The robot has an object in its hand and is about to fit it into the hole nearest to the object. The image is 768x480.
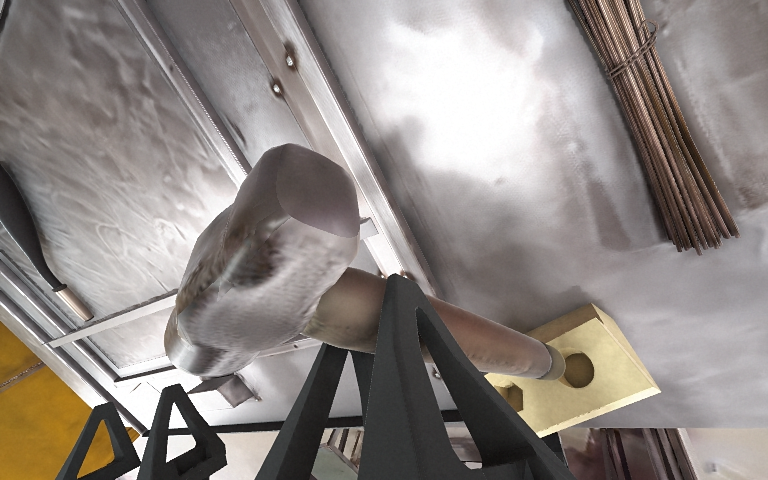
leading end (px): [547, 362]
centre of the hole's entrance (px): [571, 367]
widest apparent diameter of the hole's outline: 46 px
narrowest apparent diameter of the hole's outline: 37 px
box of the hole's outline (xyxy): [551, 347, 594, 388]
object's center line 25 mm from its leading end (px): [535, 359]
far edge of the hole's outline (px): [551, 358]
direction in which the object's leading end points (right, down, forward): [0.71, 0.36, 0.60]
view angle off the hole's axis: 16.2 degrees
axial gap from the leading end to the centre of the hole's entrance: 18.1 mm
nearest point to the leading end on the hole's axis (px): [564, 363]
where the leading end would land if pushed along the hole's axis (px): [555, 365]
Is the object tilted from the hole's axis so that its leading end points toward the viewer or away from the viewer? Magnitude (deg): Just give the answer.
1.5 degrees away
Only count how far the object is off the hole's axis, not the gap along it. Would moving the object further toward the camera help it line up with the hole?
Yes
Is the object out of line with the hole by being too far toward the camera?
No
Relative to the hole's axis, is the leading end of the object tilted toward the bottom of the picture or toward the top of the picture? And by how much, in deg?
2.3 degrees up
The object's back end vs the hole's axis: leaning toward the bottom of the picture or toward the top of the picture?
down
